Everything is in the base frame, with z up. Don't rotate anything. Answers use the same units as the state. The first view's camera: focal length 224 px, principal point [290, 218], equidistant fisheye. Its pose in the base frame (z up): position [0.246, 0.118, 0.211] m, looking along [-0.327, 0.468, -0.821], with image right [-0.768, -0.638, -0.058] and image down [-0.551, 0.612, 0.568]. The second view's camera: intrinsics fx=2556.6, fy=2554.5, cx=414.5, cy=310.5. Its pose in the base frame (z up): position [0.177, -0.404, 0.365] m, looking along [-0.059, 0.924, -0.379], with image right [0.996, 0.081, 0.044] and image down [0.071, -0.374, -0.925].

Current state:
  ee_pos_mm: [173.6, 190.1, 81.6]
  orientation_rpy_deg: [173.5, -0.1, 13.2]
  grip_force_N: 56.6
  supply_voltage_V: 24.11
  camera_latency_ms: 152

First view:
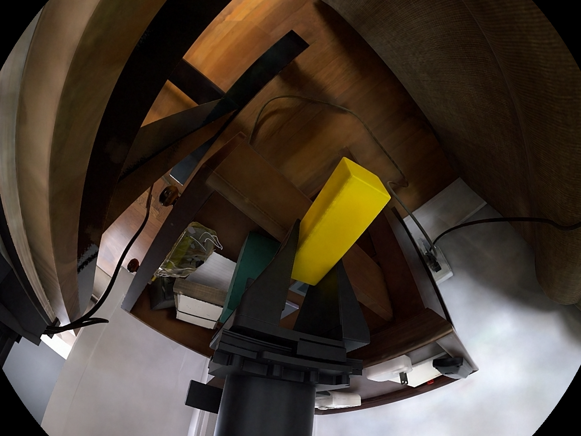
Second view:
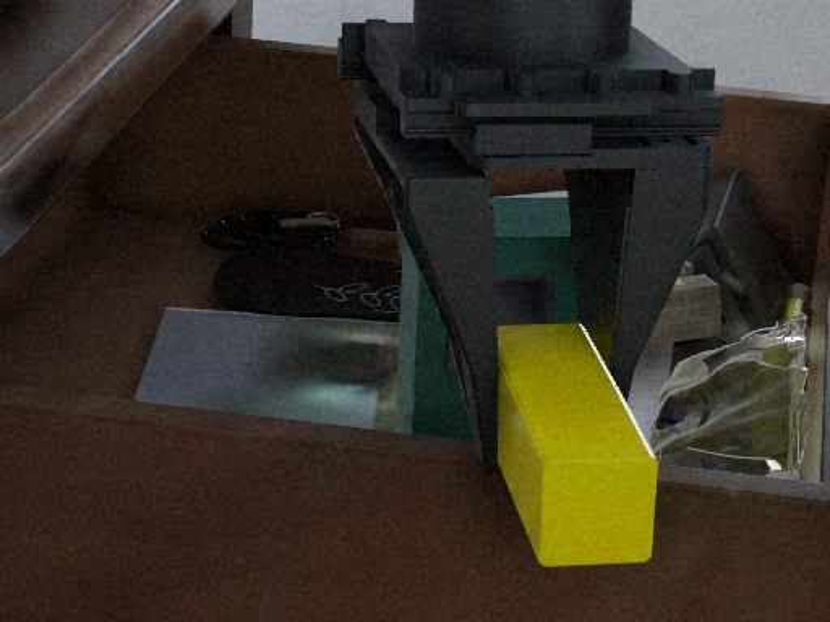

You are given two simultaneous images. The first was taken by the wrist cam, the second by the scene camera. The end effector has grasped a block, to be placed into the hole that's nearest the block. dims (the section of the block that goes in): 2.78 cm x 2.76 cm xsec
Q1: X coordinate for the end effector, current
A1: 173.6
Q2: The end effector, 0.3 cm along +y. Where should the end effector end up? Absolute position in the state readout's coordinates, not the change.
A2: [173.6, 193.1, 81.6]
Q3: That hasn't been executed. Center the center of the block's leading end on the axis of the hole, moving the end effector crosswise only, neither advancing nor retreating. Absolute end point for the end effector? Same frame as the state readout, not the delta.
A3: [178.6, 191.2, 63.5]
